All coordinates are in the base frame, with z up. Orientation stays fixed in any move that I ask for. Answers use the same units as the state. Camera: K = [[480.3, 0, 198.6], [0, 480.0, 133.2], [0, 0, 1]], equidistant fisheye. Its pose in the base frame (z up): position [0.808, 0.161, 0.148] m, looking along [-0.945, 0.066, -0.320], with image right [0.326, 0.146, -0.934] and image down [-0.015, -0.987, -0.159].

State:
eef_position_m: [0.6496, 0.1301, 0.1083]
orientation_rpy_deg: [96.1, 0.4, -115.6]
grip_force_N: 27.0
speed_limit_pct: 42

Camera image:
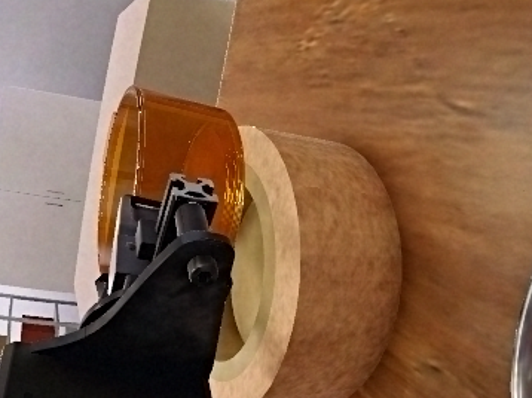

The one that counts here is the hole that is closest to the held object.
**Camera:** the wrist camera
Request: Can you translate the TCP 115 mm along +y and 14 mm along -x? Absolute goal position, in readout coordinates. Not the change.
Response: [0.6356, 0.2451, 0.1083]
